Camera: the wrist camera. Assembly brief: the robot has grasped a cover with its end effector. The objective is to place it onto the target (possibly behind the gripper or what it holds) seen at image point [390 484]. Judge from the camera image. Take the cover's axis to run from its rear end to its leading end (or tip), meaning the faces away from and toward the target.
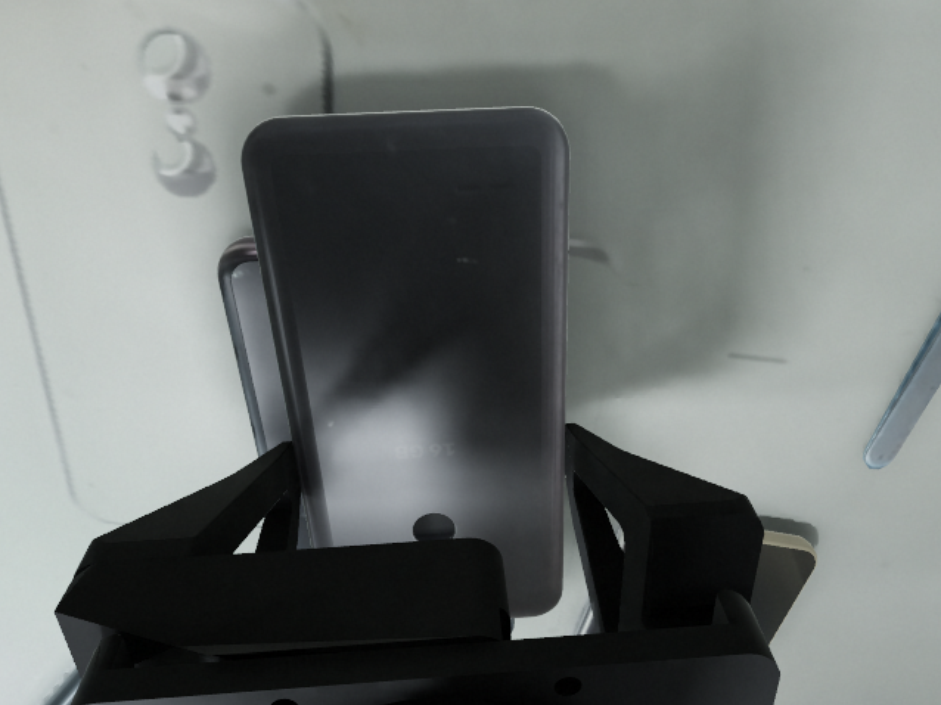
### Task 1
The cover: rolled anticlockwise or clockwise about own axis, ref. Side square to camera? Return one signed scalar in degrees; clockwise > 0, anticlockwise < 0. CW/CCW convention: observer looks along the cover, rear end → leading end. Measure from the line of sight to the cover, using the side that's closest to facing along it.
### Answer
-3
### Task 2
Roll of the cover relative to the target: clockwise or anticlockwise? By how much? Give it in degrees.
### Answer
0 degrees
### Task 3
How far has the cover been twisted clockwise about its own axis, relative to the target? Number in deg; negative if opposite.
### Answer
0
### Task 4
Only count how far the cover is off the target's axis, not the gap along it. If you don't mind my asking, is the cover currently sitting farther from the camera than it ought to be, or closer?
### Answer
closer
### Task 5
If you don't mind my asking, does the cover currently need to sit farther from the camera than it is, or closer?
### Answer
farther
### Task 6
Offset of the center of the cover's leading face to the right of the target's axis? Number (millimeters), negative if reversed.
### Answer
10.2
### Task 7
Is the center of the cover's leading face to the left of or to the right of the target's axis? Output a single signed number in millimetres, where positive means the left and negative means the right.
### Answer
-10.2
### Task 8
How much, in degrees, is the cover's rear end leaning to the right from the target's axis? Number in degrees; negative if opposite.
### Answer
-1
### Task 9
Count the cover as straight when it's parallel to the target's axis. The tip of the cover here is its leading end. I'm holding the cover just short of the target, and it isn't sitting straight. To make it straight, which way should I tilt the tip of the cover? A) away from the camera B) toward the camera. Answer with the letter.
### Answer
B
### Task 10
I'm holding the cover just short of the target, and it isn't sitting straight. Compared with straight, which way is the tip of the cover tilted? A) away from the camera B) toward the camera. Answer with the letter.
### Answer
A
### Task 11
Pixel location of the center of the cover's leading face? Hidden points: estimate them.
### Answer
[427, 408]
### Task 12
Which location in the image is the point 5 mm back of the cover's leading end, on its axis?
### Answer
[427, 417]
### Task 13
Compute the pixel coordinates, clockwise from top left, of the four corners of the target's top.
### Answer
[210, 251], [511, 234], [514, 645], [304, 663]
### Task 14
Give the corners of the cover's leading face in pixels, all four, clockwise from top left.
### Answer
[233, 118], [570, 101], [562, 608], [325, 626]
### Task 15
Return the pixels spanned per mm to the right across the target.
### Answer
3.6
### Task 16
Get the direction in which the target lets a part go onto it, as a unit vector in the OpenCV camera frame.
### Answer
[-0.09, -0.56, 0.82]
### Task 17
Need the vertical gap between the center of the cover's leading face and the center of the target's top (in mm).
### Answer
6.4 mm
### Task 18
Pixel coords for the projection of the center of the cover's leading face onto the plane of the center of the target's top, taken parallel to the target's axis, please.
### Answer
[426, 394]
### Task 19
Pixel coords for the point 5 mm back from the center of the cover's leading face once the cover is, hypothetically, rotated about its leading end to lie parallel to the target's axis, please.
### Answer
[428, 418]
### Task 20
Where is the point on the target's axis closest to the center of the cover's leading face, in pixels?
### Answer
[390, 499]
